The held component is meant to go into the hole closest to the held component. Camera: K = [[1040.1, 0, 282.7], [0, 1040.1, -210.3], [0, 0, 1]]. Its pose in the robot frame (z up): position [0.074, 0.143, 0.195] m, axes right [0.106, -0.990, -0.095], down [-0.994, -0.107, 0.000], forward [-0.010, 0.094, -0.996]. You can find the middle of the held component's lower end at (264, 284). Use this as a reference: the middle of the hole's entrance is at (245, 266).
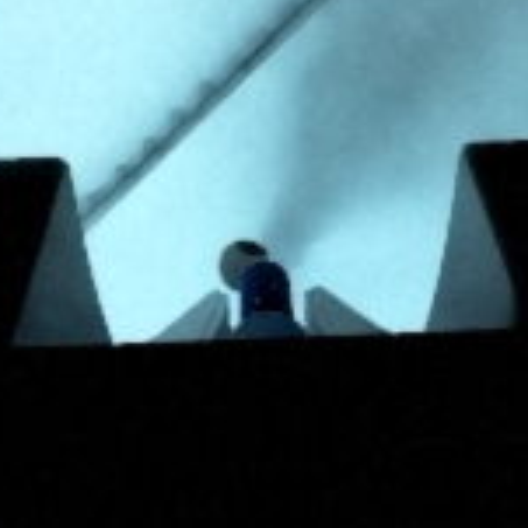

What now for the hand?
Swing the held component's back end 7.4° left, pivoting on its leading end. Move the held component 3.9 mm left and 1.3 mm farther from the camera. Then slide it straight in.
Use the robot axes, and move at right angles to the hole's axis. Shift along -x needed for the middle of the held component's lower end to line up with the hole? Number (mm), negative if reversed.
+0.7
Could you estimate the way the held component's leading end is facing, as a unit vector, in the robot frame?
[-0.01, 0.13, -0.99]
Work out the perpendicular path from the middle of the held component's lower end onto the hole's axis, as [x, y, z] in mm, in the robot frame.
[-0.7, 4.0, 0.0]
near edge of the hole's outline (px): (251, 241)
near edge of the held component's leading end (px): (271, 259)
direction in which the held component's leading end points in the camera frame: [-0.04, -0.01, 1.00]
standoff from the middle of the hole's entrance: 6.6 mm
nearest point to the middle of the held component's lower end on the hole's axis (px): (239, 285)
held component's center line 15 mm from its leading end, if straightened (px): (253, 332)
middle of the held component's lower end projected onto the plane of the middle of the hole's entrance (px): (269, 266)
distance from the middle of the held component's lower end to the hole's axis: 4.1 mm
